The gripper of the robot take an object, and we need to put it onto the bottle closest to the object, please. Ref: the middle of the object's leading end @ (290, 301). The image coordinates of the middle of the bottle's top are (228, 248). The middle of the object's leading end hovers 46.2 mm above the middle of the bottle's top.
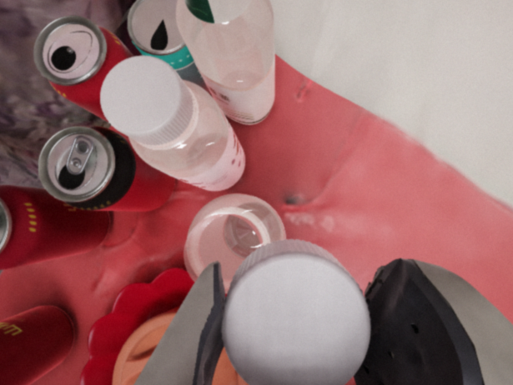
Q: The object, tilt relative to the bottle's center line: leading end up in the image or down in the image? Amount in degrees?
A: up, 5.1 degrees

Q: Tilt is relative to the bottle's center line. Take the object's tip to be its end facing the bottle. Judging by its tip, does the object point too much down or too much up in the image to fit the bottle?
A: up

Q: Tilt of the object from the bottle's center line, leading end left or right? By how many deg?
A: left, 1.6 degrees

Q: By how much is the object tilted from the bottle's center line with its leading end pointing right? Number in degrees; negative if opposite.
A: -1.6

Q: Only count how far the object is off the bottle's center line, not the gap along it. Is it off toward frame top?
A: No

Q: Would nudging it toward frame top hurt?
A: No
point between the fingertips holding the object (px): (291, 262)
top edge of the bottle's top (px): (229, 208)
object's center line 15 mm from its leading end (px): (295, 324)
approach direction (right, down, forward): [0.04, 0.10, 0.99]
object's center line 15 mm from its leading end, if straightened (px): (293, 319)
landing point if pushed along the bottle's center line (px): (285, 271)
